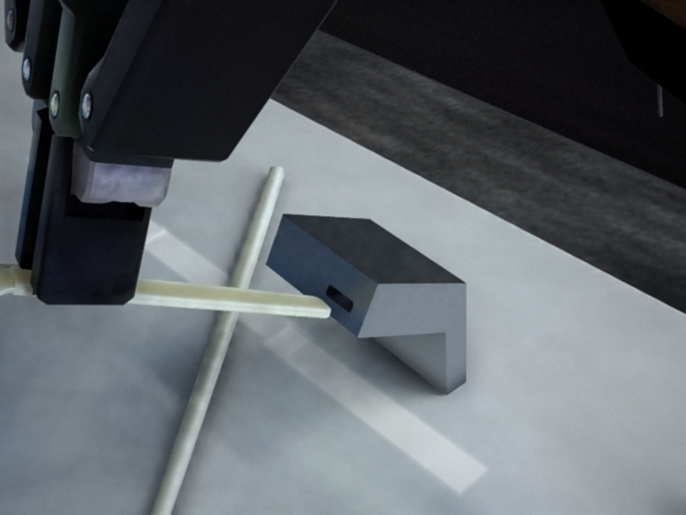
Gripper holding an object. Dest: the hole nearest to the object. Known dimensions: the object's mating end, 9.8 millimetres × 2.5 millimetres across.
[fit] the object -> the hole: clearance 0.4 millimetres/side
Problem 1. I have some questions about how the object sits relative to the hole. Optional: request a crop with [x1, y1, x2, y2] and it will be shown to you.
[220, 190, 420, 390]
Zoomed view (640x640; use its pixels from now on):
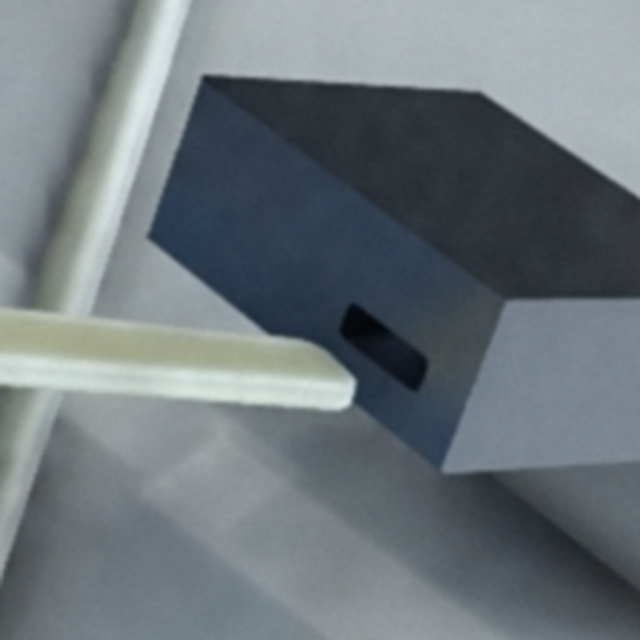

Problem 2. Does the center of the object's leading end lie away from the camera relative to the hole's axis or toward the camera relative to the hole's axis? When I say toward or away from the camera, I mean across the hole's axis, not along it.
Away

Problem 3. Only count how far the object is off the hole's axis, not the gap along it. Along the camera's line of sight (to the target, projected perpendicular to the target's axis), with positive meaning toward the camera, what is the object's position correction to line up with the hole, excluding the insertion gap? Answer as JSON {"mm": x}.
{"mm": 1}

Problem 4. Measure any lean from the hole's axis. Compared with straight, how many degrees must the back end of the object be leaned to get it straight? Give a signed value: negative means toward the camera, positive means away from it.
-10°

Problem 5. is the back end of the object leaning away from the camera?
yes

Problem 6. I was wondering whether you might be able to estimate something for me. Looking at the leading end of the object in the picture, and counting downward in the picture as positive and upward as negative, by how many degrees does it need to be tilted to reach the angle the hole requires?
-6°

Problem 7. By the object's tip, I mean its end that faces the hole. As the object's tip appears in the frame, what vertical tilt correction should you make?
Tip tilted up
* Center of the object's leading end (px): [338, 376]
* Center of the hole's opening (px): [383, 346]
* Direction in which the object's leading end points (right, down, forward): [0.82, 0.10, 0.56]
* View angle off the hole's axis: 45 degrees
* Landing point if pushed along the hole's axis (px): [373, 374]
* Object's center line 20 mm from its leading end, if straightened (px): [154, 381]
